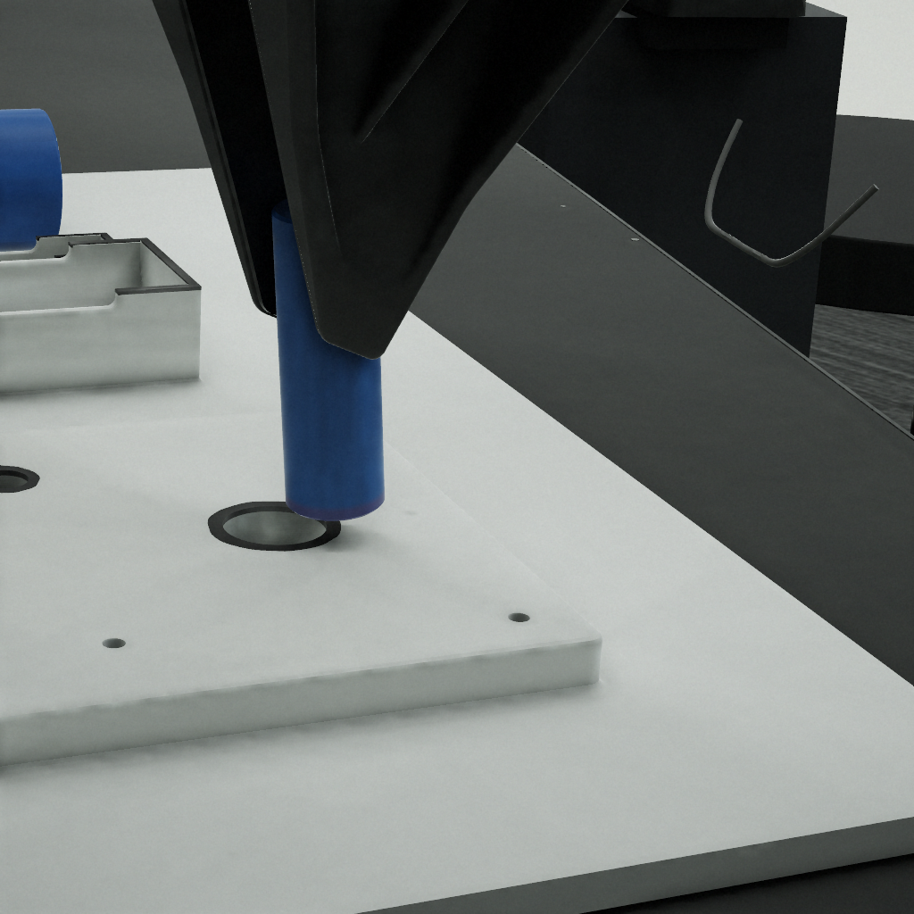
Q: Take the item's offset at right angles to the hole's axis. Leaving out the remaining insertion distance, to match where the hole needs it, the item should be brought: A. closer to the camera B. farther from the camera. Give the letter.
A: B

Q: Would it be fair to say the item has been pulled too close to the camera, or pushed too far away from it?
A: pulled

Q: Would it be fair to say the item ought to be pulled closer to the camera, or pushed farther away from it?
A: pushed

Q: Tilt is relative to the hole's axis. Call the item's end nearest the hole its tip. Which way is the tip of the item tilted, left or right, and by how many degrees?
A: Right, 4.3 degrees

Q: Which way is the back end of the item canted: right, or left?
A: It's canted left.

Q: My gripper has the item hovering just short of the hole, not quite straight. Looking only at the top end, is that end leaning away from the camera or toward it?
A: Toward the camera.

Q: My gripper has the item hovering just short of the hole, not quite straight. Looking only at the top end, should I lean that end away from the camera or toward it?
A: Away from the camera.

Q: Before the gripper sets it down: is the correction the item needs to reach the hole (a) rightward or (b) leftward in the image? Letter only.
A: b
